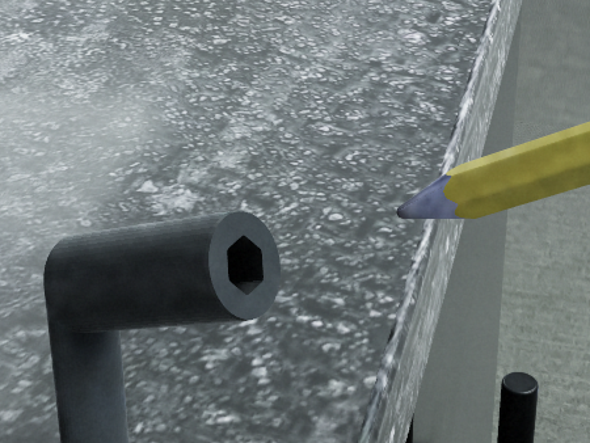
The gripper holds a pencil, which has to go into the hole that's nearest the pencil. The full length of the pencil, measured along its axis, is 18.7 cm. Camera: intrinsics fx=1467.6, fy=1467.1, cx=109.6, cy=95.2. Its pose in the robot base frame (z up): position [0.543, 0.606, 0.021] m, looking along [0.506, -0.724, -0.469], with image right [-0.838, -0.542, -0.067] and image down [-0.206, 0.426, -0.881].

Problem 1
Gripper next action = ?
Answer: Swing the pencil's tail end 8° toward the bottom of the picture, pivoting on its leading end. Move the pencil 5 mm toward the bottom of the picture and 4 mm nearer to the camera. Then push it straight in.
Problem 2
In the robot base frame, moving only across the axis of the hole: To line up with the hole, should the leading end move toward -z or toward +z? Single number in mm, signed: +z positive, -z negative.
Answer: -2
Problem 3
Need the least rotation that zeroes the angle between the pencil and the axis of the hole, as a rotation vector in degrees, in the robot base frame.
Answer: [-2, -7, -3]
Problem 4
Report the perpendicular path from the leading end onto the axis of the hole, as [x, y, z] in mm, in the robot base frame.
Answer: [-0.6, 6.0, -2.3]
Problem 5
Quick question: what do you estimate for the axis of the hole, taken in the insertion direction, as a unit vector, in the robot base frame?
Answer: [0.90, -0.07, -0.43]
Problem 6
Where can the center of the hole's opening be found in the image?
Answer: (245, 265)
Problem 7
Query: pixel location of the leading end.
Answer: (399, 213)
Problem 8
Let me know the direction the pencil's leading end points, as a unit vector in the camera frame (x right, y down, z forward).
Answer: [-0.67, 0.31, 0.68]
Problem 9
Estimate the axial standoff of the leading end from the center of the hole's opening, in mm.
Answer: 26 mm
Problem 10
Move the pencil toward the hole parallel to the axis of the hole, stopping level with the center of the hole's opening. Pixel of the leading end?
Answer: (260, 231)
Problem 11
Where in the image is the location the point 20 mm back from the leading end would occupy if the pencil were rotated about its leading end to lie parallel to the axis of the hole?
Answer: (526, 196)
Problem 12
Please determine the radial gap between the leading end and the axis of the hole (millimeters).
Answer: 6 mm
